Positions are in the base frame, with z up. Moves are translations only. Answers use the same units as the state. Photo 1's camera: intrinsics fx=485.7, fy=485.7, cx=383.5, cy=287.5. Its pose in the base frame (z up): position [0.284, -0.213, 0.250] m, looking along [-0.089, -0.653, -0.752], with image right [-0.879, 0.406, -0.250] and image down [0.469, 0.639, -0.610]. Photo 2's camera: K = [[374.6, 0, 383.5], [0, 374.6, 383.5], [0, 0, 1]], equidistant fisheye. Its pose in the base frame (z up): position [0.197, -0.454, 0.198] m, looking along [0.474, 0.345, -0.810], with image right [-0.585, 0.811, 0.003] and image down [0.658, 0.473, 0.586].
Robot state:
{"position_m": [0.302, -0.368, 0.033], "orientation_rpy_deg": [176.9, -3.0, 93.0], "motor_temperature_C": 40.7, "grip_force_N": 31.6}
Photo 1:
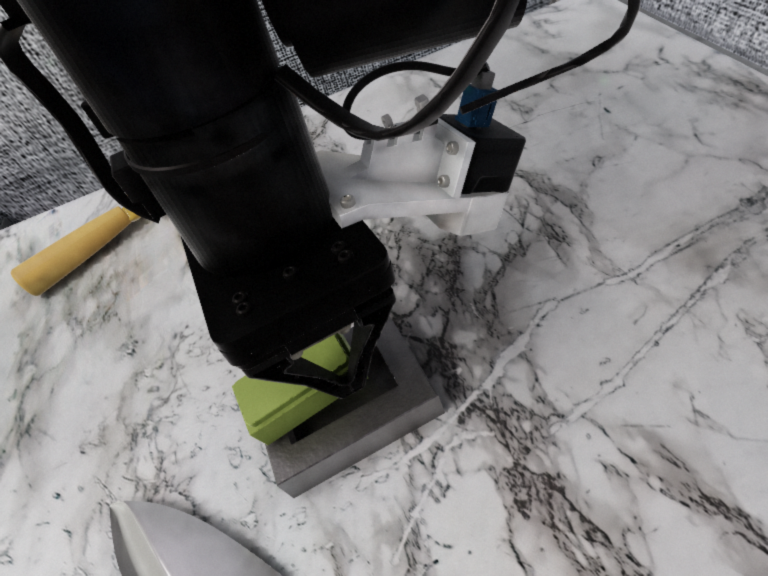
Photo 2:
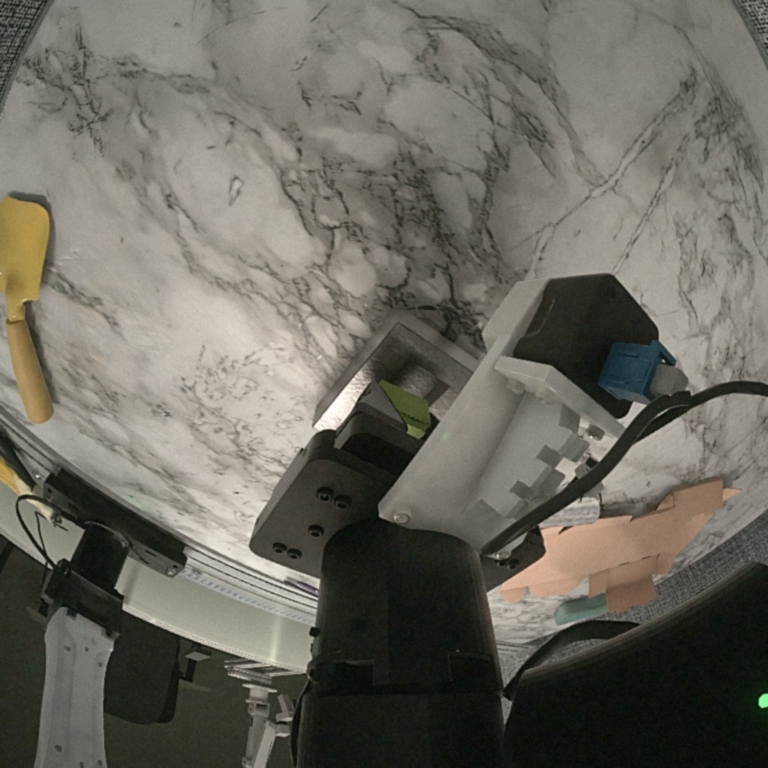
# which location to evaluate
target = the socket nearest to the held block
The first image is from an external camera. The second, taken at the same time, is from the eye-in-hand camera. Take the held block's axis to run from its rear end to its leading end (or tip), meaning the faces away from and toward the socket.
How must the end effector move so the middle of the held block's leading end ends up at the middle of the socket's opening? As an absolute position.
[0.289, -0.362, 0.027]
